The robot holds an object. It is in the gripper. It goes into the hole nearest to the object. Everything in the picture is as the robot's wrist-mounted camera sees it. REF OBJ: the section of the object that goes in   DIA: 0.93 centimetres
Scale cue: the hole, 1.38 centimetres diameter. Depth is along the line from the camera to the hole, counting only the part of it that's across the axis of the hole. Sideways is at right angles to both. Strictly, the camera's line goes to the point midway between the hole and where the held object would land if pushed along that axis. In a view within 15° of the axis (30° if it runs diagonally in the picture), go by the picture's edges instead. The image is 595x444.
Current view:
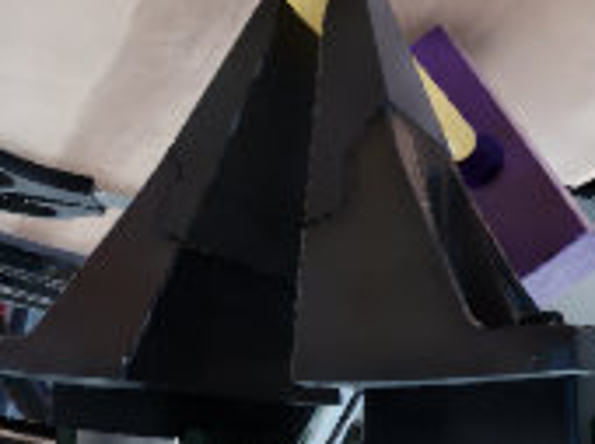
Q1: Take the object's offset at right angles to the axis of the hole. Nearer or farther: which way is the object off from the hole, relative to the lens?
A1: Farther

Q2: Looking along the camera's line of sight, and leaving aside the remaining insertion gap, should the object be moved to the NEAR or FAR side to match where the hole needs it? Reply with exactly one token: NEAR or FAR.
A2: NEAR

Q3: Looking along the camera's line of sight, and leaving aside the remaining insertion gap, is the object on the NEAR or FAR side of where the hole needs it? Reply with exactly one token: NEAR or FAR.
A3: FAR
